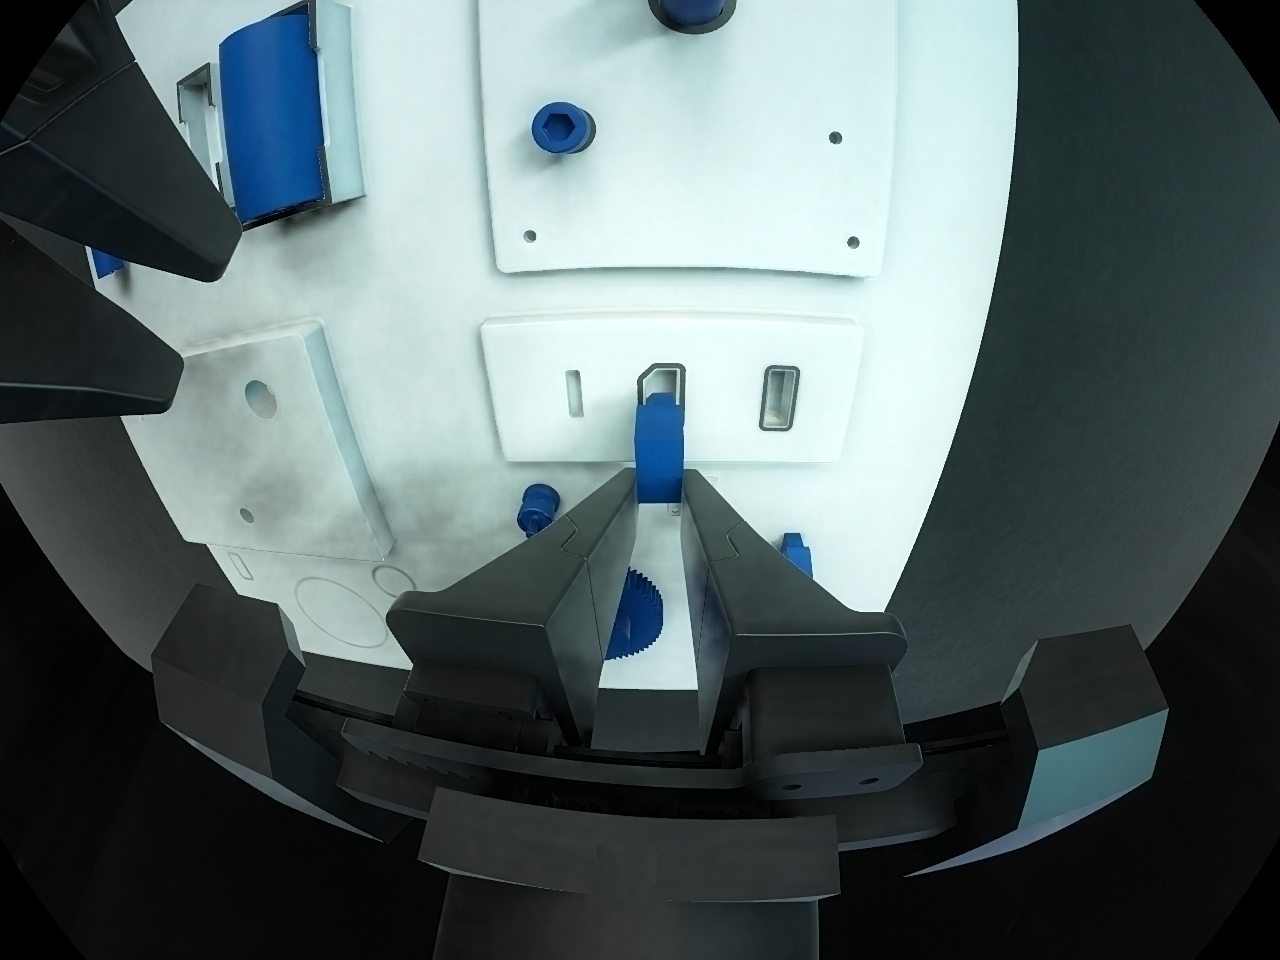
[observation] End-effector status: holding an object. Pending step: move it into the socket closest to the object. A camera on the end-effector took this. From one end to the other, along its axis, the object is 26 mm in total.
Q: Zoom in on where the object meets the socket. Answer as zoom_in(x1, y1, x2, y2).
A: zoom_in(590, 340, 740, 490)
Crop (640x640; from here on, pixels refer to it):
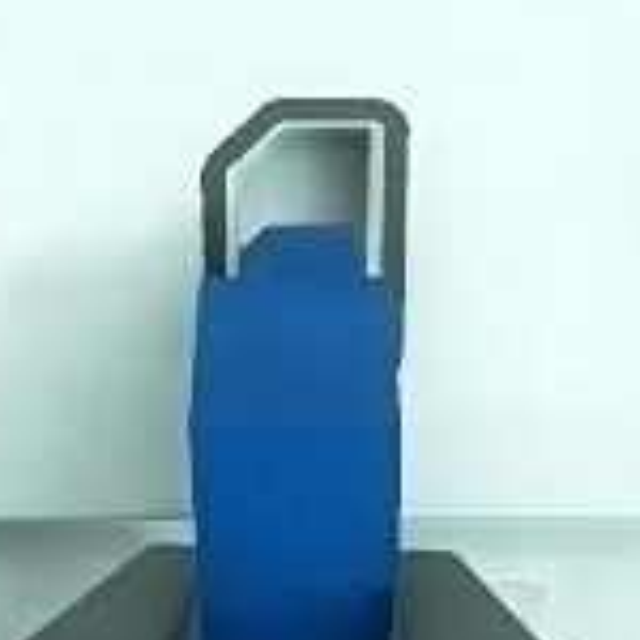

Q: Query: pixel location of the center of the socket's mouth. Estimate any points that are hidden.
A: (304, 246)

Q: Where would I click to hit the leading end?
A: (299, 327)

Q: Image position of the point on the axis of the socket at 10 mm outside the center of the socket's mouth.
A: (304, 312)

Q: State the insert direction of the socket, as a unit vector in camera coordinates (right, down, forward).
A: [0.04, -0.59, 0.81]

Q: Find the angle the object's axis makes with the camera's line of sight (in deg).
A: 33°

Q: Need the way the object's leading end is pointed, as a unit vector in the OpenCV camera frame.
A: [0.03, -0.65, 0.76]

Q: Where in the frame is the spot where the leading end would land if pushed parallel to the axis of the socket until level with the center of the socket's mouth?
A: (299, 268)

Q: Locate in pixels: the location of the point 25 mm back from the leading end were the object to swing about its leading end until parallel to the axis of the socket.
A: (297, 529)

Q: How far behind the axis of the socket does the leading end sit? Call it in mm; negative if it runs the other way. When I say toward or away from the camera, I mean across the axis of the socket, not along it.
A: 1.8

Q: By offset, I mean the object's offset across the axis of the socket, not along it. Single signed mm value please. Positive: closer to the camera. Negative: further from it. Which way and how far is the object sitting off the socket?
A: -1.8

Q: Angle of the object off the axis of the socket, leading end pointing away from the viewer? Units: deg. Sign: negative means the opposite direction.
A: -4

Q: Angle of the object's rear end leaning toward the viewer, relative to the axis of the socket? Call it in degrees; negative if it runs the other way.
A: -4
